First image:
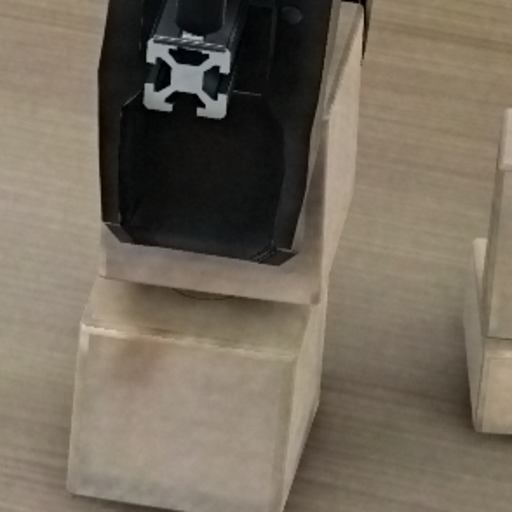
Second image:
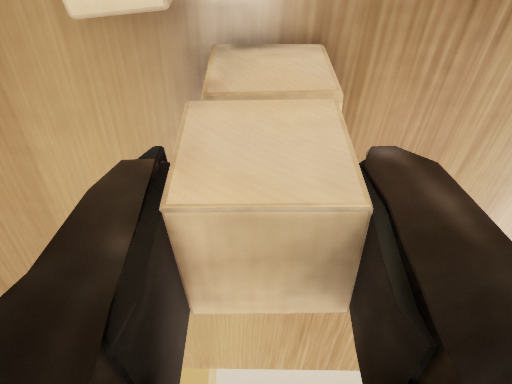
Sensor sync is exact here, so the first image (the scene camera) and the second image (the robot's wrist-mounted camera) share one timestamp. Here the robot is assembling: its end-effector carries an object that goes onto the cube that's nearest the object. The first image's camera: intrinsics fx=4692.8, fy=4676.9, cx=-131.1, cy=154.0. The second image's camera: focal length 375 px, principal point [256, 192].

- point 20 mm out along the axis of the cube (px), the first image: [218, 150]
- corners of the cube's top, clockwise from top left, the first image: [121, 196], [333, 228], [298, 357], [77, 322]

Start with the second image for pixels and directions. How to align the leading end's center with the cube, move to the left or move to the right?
right

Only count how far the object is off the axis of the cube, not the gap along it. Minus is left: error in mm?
-2.0 mm
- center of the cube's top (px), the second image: [272, 150]
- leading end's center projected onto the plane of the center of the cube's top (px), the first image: [224, 268]
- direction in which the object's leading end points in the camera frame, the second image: [0.01, -0.67, 0.74]
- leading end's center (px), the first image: [227, 233]
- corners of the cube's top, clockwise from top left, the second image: [198, 96], [347, 91], [332, 194], [213, 198]

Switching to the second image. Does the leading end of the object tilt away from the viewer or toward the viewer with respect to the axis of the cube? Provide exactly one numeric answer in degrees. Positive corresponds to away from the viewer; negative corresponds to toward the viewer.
-0.6

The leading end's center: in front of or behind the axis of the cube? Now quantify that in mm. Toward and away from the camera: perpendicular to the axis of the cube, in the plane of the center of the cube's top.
in front, 2.0 mm

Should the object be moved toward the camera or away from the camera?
away from the camera
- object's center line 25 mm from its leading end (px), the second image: [266, 245]
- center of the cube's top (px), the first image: [207, 274]
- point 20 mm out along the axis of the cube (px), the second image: [277, 209]

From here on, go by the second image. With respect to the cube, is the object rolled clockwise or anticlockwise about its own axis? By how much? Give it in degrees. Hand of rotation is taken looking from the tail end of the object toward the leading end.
anticlockwise, 0.4°

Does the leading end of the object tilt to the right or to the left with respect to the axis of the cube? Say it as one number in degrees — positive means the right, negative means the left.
0.8

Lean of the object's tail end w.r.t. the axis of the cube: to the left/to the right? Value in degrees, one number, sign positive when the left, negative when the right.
0.8
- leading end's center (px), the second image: [264, 158]
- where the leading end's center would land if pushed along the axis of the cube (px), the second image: [264, 144]

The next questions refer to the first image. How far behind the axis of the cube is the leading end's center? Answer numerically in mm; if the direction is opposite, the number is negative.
1.8

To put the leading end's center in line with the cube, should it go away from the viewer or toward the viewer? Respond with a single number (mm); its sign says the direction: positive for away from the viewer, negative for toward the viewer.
-1.8

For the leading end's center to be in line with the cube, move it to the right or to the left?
left
